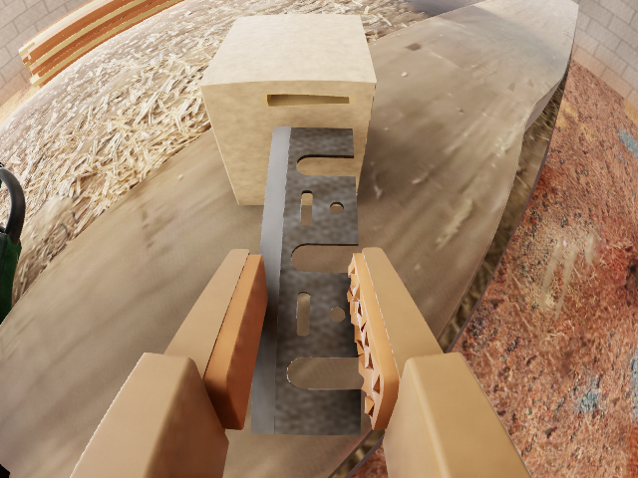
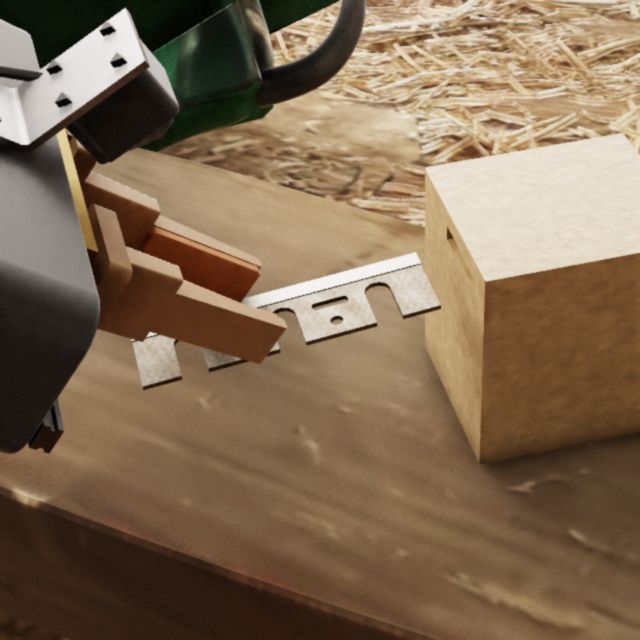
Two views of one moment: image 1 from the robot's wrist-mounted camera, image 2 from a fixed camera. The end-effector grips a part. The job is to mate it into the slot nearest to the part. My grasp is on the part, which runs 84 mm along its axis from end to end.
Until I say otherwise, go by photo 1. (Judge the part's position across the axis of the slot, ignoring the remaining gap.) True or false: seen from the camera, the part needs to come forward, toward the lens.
True
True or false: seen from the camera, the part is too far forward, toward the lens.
False
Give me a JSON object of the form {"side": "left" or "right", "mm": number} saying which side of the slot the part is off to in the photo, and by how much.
{"side": "right", "mm": 2}
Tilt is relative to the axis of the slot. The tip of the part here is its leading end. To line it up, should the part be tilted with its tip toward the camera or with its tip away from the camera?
Tilt it 6° with its tip away from the camera.
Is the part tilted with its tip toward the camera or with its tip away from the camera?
It's tilted 6° with its tip toward the camera.
